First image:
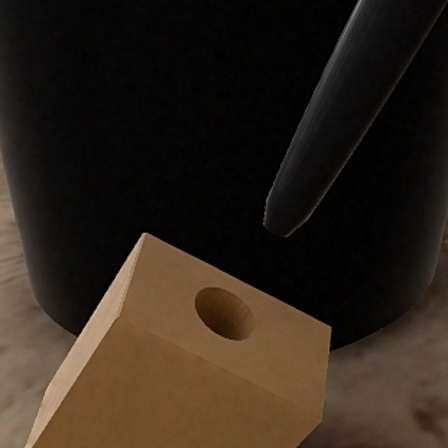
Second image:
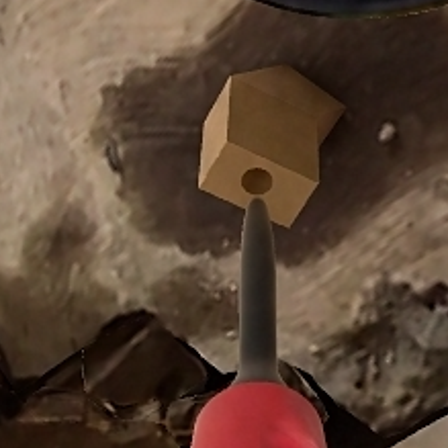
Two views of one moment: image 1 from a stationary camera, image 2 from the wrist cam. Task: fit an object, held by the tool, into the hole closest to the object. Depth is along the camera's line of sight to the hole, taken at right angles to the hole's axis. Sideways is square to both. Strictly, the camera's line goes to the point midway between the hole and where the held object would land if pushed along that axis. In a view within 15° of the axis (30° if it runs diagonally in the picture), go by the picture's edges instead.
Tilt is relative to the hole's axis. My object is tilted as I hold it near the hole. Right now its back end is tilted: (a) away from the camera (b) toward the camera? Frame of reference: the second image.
b
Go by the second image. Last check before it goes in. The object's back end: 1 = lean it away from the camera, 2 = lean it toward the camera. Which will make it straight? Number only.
1
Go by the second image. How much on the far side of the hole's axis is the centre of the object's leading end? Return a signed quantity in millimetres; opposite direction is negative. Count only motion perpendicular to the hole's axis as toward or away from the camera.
-3
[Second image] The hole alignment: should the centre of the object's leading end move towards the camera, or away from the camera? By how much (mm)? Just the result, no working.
Away, 3 mm
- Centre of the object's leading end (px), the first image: (276, 229)
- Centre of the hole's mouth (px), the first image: (225, 313)
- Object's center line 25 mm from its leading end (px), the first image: (357, 81)
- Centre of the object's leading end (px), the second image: (257, 202)
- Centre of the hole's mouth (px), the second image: (256, 181)
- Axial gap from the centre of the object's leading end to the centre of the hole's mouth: 17 mm
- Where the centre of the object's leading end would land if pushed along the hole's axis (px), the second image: (257, 175)
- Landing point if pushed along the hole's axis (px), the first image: (222, 300)
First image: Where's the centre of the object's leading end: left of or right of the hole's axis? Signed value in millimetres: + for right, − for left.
-2
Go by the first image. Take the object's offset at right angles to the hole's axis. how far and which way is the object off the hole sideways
2 mm left
